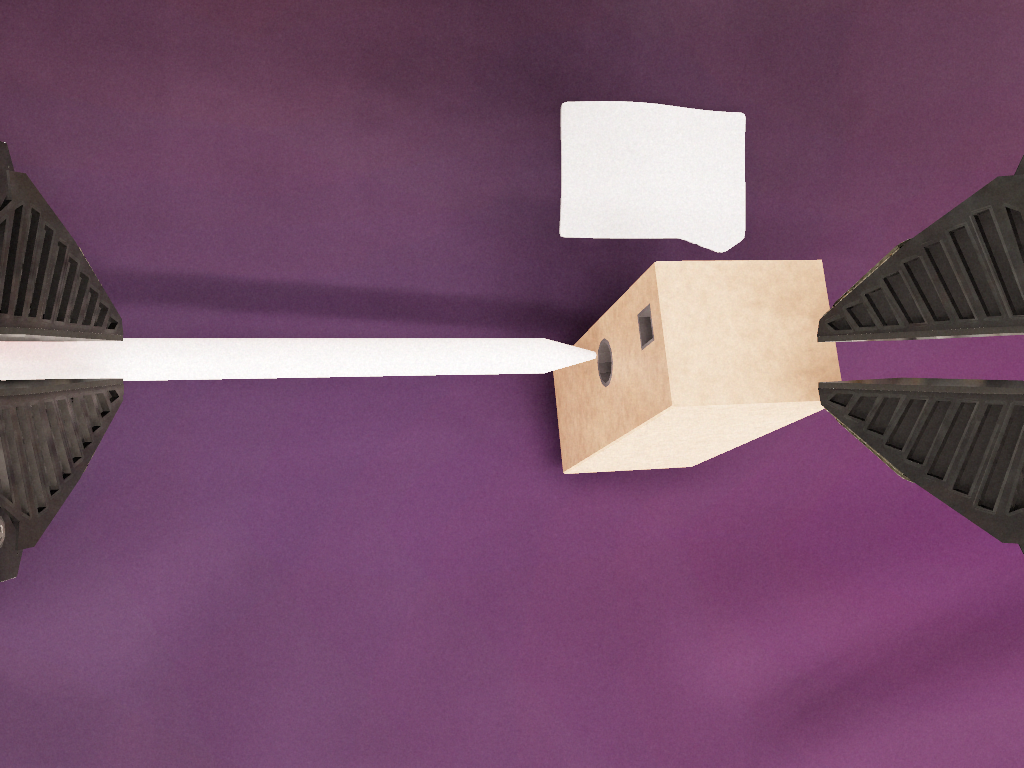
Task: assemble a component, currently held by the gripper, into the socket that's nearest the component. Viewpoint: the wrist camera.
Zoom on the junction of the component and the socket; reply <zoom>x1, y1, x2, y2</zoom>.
<zoom>500, 290, 630, 420</zoom>
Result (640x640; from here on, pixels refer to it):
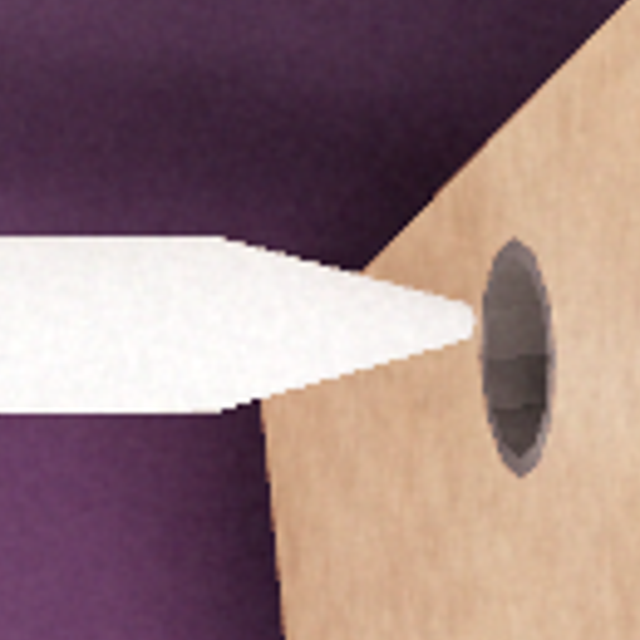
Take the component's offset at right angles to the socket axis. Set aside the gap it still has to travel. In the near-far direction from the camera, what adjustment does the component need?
Move it nearer the camera.
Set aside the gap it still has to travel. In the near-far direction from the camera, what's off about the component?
It's too far from the camera.
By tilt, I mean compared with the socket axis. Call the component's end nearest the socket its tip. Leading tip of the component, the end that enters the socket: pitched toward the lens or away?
Away
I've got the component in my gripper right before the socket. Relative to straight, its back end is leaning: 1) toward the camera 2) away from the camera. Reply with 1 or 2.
1
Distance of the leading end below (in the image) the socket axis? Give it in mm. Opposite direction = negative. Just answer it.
-2
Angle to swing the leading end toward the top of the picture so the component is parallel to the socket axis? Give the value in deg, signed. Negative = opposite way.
1
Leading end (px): (471, 321)
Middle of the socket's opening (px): (517, 357)
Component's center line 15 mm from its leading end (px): (216, 323)
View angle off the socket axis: 72 degrees
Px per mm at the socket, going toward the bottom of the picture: 20.0
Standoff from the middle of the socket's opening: 0 mm
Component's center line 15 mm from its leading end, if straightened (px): (188, 329)
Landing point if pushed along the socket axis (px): (476, 321)
